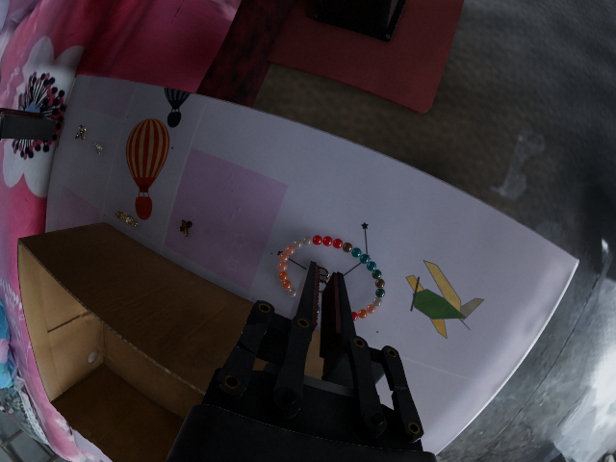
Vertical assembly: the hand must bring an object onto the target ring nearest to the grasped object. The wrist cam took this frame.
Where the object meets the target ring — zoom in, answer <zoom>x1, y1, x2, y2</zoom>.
<zoom>280, 240, 380, 340</zoom>
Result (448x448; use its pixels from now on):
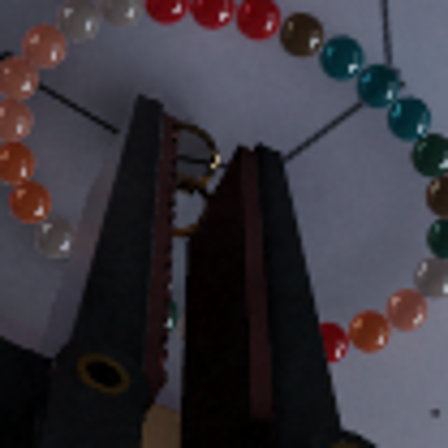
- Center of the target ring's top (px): (182, 161)
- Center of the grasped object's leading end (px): (172, 201)
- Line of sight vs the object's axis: 34°
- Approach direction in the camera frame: [0.17, -0.15, 0.97]
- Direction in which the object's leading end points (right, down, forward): [0.09, -0.39, 0.92]
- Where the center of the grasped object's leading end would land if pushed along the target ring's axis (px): (180, 180)

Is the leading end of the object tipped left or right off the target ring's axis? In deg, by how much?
Hard to tell from this view: somewhere between 30° left and 12° right. I'd look again from closer, or from another side.

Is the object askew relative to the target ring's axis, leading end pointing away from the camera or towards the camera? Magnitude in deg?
Can't tell exactly from this view: probably between 43° towards and 0°. I'd look again from closer, or from another side.

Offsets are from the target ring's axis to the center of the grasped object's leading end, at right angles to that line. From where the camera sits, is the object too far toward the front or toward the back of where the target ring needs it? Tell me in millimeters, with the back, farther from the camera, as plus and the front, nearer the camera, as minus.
+3.3 mm

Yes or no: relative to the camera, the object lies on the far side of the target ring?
Yes
